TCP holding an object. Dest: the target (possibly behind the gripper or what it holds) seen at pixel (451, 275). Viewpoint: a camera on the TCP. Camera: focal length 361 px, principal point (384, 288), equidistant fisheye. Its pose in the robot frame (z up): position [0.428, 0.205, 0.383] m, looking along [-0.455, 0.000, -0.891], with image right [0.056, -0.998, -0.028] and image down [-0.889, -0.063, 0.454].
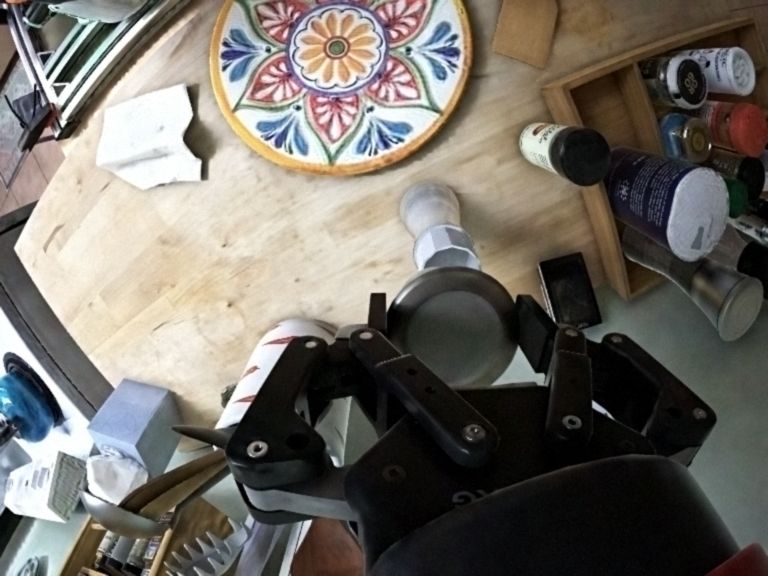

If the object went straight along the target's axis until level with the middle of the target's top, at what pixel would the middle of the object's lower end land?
(433, 288)
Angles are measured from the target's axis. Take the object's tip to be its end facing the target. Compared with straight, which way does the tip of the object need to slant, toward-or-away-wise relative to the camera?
Toward the camera
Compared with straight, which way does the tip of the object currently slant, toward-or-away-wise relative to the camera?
Away from the camera
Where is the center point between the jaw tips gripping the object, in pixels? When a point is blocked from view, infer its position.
(449, 307)
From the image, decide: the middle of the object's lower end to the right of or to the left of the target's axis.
left
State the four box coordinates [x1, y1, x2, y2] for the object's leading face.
[398, 266, 474, 341]
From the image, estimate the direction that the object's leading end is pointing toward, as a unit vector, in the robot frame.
[-0.27, 0.00, -0.96]
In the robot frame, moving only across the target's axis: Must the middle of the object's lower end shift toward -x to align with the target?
no
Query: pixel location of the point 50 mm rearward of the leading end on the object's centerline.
(450, 330)
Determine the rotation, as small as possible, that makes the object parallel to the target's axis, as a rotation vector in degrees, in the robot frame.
[0, -15, 0]
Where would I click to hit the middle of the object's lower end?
(436, 305)
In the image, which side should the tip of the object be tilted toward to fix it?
Right
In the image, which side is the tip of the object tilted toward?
Left
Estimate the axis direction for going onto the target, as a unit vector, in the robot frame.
[0.00, 0.00, -1.00]
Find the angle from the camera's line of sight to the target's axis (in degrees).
26 deg
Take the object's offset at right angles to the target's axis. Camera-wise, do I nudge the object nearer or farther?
nearer
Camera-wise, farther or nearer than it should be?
Farther
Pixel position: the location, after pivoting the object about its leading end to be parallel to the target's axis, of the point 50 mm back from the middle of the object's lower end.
(446, 354)
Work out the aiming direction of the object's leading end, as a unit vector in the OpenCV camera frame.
[0.01, -0.20, 0.98]
